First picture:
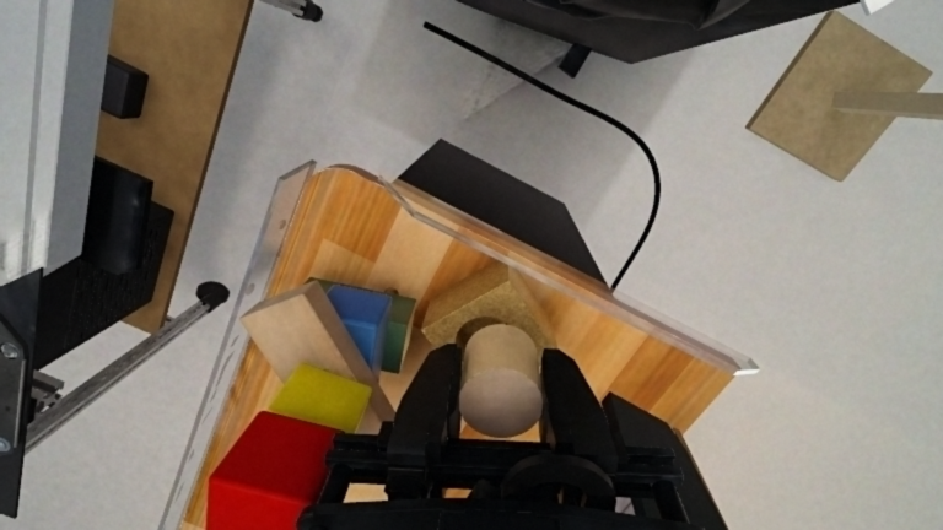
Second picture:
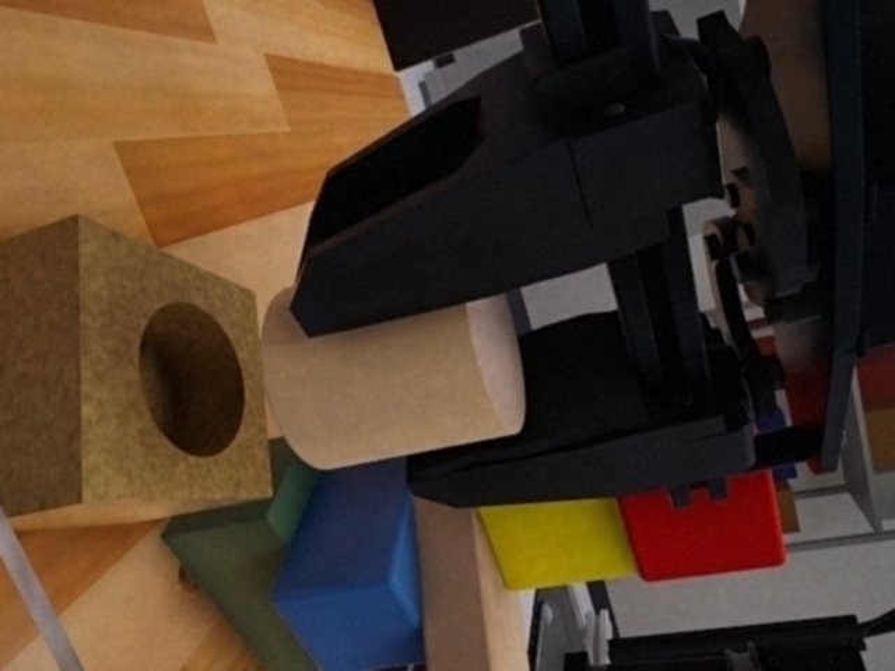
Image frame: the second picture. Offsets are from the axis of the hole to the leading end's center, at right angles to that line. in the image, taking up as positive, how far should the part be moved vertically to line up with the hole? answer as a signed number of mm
+4 mm

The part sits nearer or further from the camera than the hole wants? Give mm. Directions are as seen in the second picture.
Nearer, 15 mm.
